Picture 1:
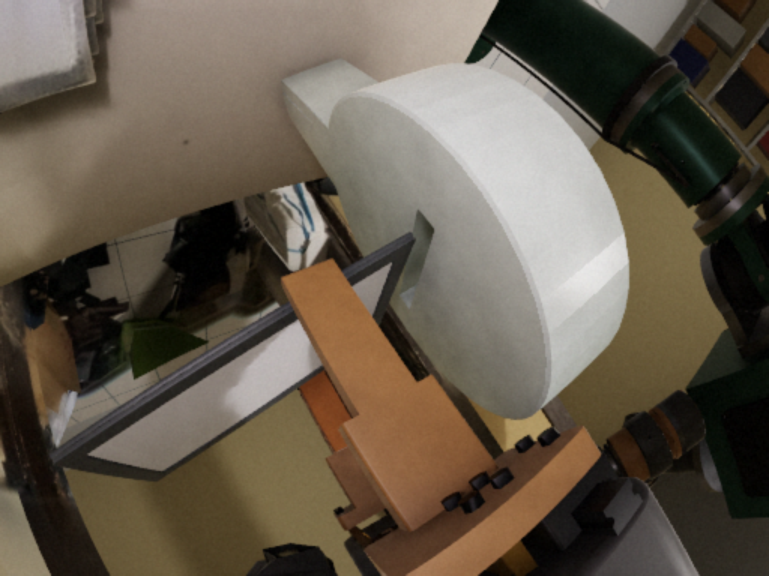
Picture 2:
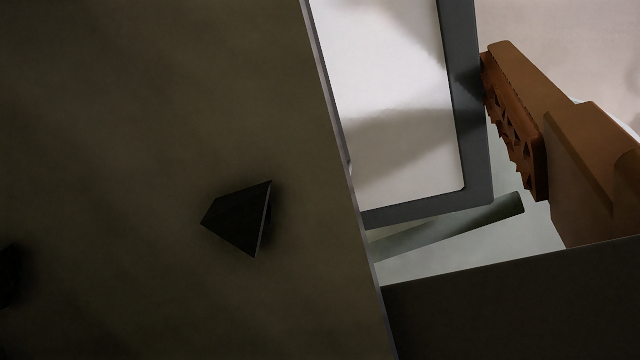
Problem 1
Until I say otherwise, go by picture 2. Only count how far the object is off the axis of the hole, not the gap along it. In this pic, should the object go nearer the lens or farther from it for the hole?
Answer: Farther
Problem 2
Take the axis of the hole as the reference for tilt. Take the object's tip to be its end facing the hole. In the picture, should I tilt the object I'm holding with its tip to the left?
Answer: No
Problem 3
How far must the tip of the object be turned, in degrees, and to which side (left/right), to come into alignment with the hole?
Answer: 10 degrees, right
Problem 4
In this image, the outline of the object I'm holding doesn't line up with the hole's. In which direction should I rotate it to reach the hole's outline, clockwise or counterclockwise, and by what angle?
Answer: Clockwise, 3°.
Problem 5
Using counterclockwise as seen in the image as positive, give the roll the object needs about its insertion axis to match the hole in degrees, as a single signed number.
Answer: -3
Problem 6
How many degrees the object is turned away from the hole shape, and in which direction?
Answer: 3° counterclockwise
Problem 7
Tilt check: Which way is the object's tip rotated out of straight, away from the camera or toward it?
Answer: The tip is rotated 12° away from the camera.
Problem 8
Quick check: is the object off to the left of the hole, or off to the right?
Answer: It's off to the left.
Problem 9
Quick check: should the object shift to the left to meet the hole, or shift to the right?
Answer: It should shift to the right.
